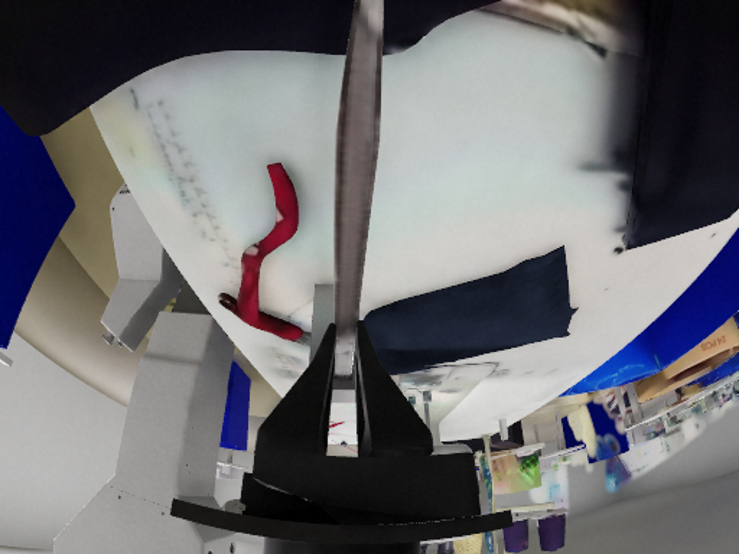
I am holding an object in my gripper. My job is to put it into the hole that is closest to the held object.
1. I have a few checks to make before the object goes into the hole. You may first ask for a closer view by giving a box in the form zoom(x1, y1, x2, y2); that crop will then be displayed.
zoom(240, 320, 390, 470)
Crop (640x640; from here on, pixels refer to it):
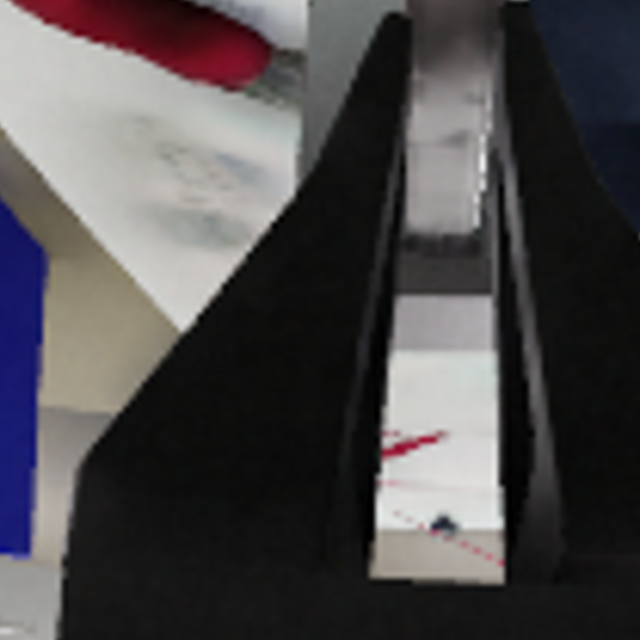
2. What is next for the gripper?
Shift the object 2.2 mm nearer to the camera. Then slide it straight in.
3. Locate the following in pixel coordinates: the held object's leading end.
(443, 227)
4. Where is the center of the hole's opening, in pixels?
(442, 245)
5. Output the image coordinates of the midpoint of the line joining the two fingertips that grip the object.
(454, 35)
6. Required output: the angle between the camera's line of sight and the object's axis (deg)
19.0°
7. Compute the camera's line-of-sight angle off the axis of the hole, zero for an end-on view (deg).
19.5°
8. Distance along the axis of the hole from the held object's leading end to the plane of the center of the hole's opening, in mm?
Hard to tell from this far: roughly 0 to 14 mm. A closer look would settle it.
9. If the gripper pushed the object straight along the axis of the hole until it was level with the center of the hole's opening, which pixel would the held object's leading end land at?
(443, 233)
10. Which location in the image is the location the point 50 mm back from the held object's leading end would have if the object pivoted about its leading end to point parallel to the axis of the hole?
(443, 98)
